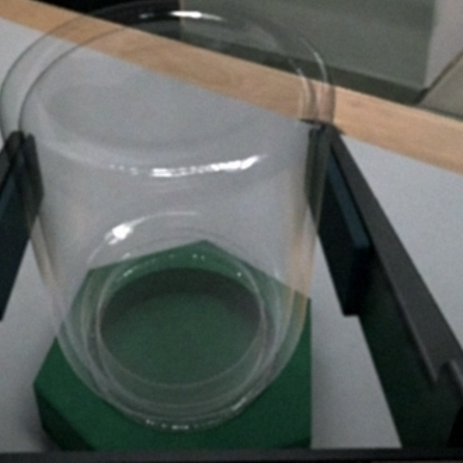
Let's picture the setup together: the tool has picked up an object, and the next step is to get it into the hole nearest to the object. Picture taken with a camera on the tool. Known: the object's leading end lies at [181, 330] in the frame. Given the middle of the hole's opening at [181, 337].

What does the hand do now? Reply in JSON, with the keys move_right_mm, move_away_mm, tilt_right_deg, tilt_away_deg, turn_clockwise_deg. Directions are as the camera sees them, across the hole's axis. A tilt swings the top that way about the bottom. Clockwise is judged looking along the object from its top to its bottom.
{"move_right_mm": -0.2, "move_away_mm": 4.9, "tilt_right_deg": 0, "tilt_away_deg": 9, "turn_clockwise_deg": 0}
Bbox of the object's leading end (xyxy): [87, 252, 275, 434]
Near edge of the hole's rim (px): [186, 433]
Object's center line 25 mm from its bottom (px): [178, 281]
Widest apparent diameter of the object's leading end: 189 px
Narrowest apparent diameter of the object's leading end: 180 px
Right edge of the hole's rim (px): [276, 330]
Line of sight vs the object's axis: 32°
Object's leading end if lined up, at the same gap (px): [180, 317]
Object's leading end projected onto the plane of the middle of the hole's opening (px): [182, 349]
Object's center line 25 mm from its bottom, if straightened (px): [178, 270]
